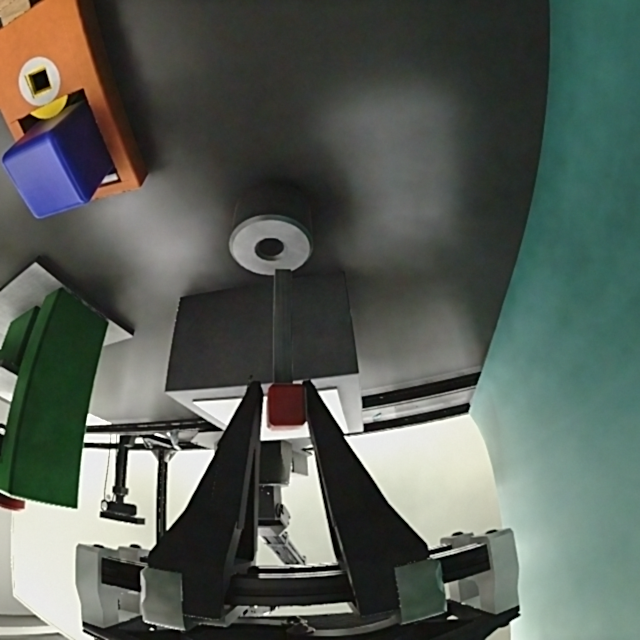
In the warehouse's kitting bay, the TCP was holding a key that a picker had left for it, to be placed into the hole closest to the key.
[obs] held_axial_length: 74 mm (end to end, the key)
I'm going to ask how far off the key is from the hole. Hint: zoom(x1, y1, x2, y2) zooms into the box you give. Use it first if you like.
zoom(210, 210, 350, 350)
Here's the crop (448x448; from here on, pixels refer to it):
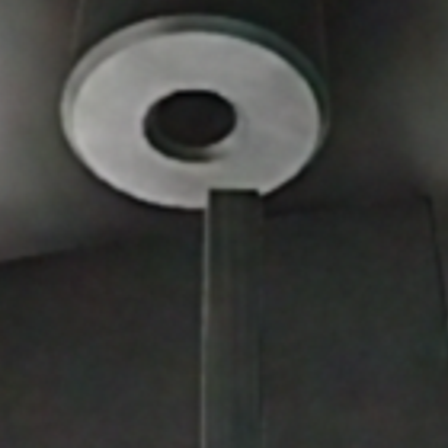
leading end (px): (232, 199)
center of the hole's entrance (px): (195, 127)
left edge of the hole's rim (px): (144, 126)
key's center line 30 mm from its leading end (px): (231, 385)
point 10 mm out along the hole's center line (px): (194, 172)
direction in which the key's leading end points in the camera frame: [-0.04, -0.93, 0.36]
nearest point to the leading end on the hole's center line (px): (193, 200)
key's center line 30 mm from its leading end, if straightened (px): (233, 366)
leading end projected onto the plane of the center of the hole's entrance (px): (232, 126)

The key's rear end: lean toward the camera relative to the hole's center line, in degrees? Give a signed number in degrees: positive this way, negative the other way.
-11

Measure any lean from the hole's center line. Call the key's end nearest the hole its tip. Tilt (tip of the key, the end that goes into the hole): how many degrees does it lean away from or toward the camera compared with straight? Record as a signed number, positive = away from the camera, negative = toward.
-11°

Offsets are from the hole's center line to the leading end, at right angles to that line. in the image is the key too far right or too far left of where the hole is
too far right

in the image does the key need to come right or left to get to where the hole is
left
